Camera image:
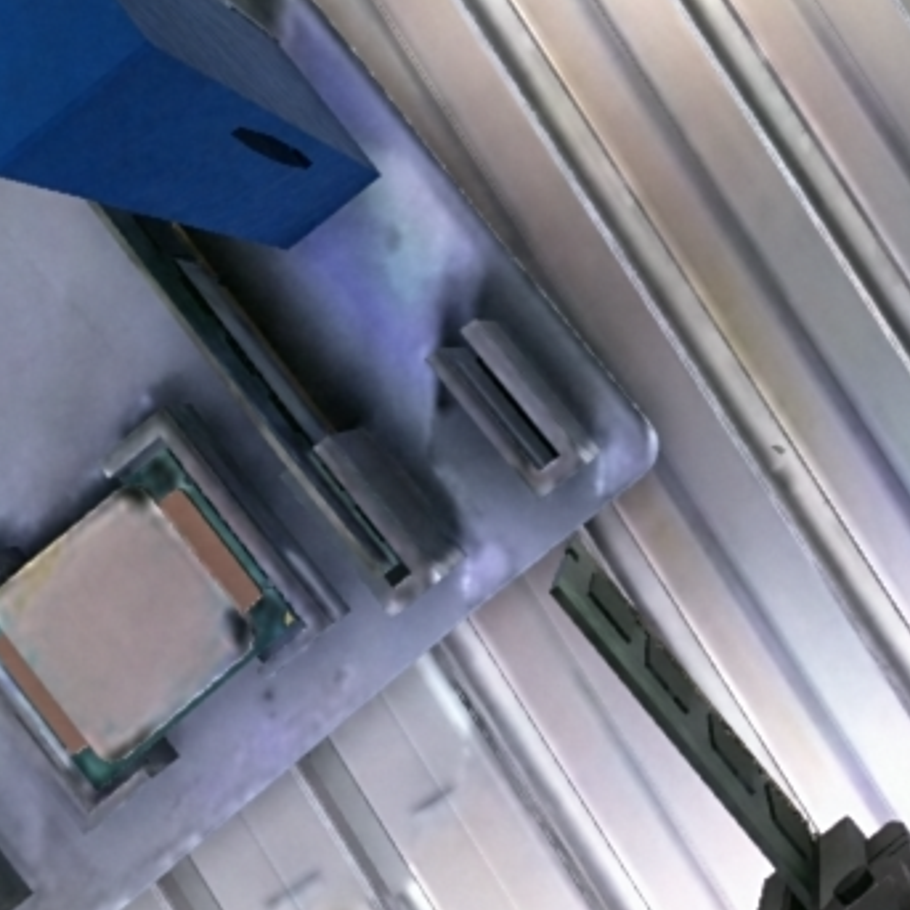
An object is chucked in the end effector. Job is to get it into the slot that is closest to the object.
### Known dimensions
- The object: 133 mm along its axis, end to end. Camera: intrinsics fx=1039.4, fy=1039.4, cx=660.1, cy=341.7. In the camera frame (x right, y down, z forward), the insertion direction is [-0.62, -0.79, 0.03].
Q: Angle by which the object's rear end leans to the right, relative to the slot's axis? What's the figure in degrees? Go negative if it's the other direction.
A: +1
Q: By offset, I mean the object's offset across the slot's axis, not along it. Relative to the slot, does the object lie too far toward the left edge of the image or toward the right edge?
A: It lies too far toward the left edge.
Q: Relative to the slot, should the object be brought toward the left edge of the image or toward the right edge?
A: It should be brought toward the right edge.
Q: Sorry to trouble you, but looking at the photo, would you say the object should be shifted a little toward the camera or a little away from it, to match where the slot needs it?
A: away
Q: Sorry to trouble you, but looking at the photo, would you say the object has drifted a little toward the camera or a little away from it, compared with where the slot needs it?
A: toward
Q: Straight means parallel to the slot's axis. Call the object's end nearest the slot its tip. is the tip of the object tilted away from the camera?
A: no
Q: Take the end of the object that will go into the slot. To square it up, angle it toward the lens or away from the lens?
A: Away from the lens
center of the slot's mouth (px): (275, 149)
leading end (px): (563, 560)
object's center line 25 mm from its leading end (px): (670, 692)
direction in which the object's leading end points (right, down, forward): [-0.63, -0.78, -0.03]
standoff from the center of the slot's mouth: 82.5 mm
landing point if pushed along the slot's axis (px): (221, 120)
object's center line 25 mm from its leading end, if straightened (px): (669, 696)
